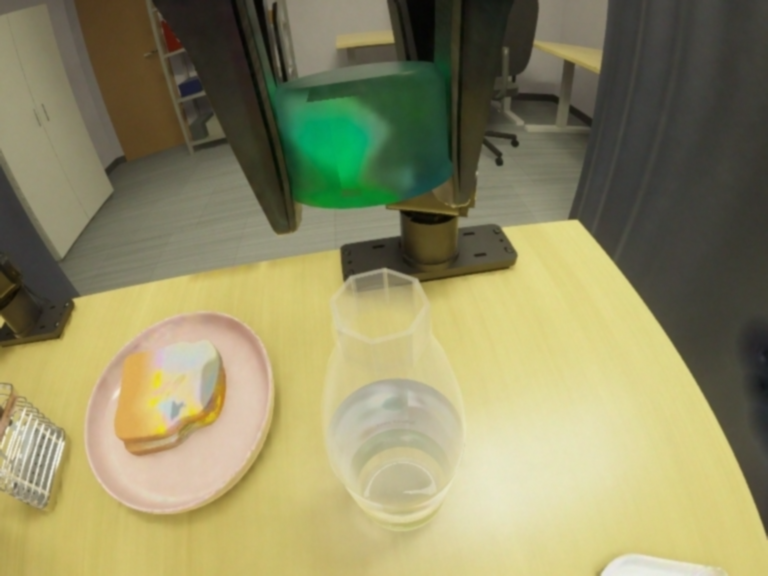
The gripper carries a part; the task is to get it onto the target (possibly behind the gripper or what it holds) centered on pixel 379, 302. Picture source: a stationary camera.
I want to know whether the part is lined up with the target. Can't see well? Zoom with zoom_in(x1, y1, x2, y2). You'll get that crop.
zoom_in(190, 0, 590, 400)
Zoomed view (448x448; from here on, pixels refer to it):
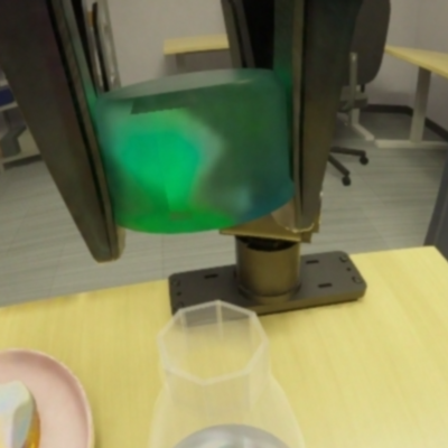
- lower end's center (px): [201, 189]
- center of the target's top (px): [211, 339]
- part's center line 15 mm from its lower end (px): [187, 102]
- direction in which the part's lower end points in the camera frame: [0.12, 0.76, 0.64]
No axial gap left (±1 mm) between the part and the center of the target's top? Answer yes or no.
no
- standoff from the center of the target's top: 34.6 mm
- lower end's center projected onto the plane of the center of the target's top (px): [215, 331]
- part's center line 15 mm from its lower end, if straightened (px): [192, 103]
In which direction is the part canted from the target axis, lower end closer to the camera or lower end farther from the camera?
closer
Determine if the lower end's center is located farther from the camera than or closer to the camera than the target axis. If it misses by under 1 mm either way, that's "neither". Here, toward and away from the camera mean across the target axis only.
farther
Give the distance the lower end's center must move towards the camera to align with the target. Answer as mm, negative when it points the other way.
2.2
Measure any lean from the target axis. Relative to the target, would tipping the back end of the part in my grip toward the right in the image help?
Yes
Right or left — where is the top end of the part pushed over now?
It is pushed over to the left.
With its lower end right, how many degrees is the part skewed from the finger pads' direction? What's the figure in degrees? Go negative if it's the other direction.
1
